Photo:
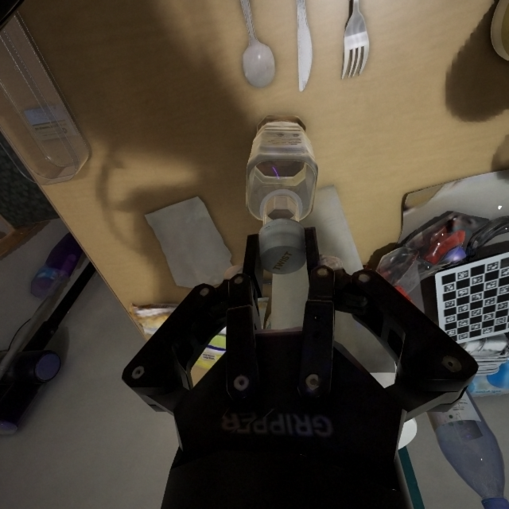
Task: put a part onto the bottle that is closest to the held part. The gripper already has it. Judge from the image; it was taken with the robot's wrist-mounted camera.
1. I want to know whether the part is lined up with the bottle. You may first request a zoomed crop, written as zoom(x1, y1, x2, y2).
zoom(250, 180, 350, 280)
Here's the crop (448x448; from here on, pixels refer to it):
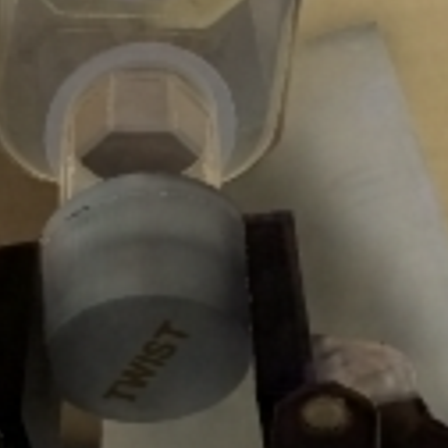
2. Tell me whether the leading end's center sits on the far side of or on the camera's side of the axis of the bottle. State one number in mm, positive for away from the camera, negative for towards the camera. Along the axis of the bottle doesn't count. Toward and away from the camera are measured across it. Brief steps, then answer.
Leading end at (143, 250), bottle at (139, 196)
Gap along the axis ≈ 11.6 mm
Pushed straight on, it lands at (143, 209)
Its miss has a component of 13.1 px away from the camera
Scale that way ≈ 5.56 px/mm
Offset = 13.1 / 5.56 = 2.4 mm
Answer: 2.4
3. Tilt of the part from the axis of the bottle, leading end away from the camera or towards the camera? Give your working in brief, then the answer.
If it were straight, the part would be seen about 33° from end-on
It's seen about 46° from end-on
Its back end leans 46 - 33 = 13° away from the camera, so its leading end points towards the camera
Answer: Towards
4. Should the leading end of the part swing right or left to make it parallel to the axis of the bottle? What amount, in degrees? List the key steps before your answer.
Leading end at (143, 250)
20 mm back along its center line: (147, 354)
If it were straight, that would be at (143, 329)
The difference has a component of 3.7 px right
At about 7.32 px/mm, that's 3.7 / 7.32 = 0.5 mm
Its back end leans asin(0.5 / 20) = 1° that way, so its leading end points left
Answer: 1° right
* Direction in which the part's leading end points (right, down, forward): [0.03, -0.77, 0.64]
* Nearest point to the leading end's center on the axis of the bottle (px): (139, 236)
